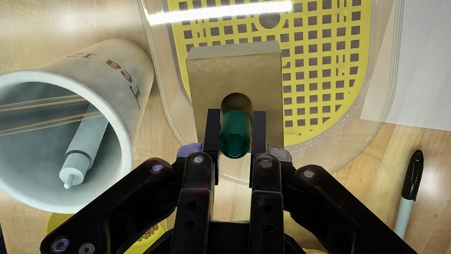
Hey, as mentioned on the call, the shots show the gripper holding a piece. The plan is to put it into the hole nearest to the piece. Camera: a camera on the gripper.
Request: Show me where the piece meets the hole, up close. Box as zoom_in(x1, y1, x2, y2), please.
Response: zoom_in(180, 70, 310, 200)
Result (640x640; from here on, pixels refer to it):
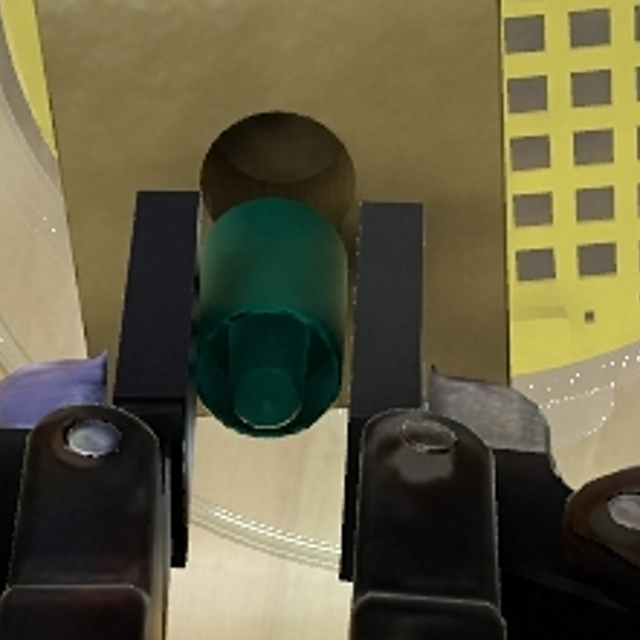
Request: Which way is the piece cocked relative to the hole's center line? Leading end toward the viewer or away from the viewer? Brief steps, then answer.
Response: Leading end at (272, 267)
30 mm back along its center line: (267, 373)
If it were straight, that would be at (266, 392)
The difference has a component of 18.9 px toward the viewer
At about 7.78 px/mm, that's 18.9 / 7.78 = 2.4 mm
Its rear end leans asin(2.4 / 30) = 5° that way, so its leading end points away from the viewer
=> away
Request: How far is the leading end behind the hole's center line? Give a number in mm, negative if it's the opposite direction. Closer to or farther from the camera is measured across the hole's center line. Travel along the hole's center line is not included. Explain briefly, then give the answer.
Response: Leading end at (272, 267), hole at (277, 183)
Gap along the axis ≈ 6.9 mm
Pushed straight in, it lands at (273, 242)
Its miss has a component of 59.2 px away from the viewer
Scale that way ≈ 7.07 px/mm
Offset = 59.2 / 7.07 = 8.4 mm
=> 8.4
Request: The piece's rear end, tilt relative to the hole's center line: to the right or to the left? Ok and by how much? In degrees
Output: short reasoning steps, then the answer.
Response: Leading end at (272, 267)
30 mm back along its center line: (267, 373)
If it were straight, that would be at (266, 392)
The difference has a component of 0.2 px to the right
At about 9.09 px/mm, that's 0.2 / 9.09 = 0.0 mm
Its rear end leans asin(0.0 / 30) = 0° that way
=> 0°
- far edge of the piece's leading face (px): (269, 335)
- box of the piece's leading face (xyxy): [197, 197, 347, 335]
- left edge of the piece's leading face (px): (197, 264)
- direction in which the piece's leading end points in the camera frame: [0.04, -0.39, 0.92]
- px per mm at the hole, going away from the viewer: 7.2
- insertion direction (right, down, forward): [0.05, -0.47, 0.88]
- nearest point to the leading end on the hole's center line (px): (276, 207)
